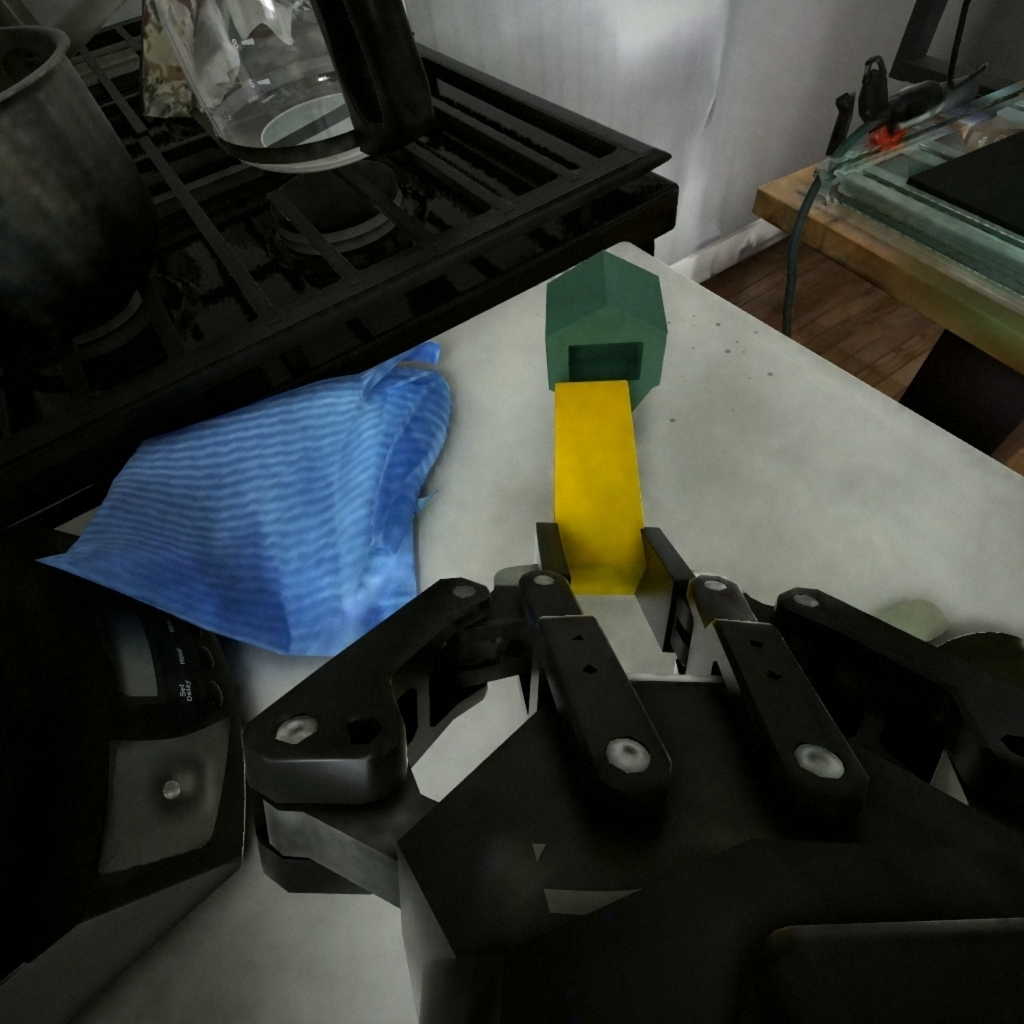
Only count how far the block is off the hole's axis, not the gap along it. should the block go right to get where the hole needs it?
yes

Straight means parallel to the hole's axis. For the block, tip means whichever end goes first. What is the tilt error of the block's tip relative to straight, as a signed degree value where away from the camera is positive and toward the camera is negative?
+2.6°

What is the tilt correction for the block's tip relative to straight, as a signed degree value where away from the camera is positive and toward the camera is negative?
-2.6°

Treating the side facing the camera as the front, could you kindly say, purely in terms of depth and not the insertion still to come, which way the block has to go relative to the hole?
Toward the front

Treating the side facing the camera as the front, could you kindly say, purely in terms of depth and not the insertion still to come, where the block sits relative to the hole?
Behind it

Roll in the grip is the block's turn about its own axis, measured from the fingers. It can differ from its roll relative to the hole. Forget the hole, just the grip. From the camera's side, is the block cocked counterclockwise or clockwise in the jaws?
counterclockwise
